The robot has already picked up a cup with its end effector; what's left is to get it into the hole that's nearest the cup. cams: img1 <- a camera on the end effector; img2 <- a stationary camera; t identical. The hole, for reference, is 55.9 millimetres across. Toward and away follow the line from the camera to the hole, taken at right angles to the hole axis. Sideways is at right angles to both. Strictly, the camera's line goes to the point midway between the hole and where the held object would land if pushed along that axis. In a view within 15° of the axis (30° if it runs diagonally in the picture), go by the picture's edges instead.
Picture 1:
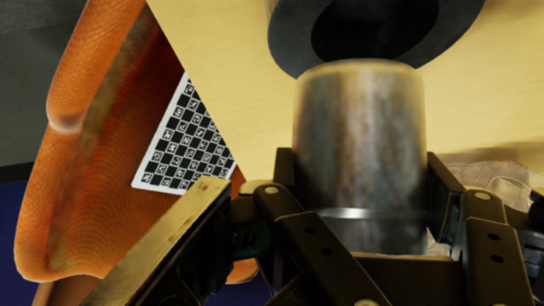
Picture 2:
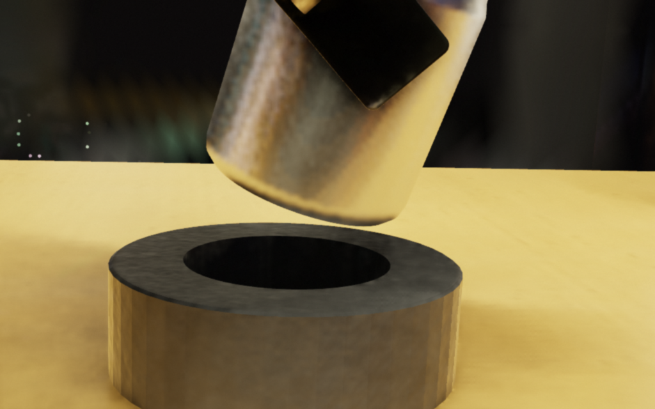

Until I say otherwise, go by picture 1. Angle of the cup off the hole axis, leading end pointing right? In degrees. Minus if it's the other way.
13
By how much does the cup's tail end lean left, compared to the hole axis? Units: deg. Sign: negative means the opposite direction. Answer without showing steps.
13
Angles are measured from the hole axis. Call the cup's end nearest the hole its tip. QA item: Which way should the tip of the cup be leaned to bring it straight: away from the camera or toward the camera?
The tip should be leaned 13° away from the camera.
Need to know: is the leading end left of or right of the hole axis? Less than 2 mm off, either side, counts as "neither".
Left
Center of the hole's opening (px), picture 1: [373, 29]
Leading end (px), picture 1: [356, 76]
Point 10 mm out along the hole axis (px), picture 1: [378, 47]
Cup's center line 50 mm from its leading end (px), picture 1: [356, 194]
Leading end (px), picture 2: [300, 186]
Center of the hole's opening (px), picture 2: [287, 259]
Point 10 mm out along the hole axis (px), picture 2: [288, 223]
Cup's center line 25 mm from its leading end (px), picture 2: [334, 95]
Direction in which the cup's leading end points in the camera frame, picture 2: [-0.34, 0.89, 0.29]
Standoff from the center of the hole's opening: 22.4 mm
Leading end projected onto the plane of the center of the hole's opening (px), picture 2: [297, 271]
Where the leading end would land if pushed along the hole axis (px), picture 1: [346, 35]
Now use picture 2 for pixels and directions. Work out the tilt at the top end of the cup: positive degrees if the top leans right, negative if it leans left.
+17°
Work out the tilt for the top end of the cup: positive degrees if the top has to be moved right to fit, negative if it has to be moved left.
-17°
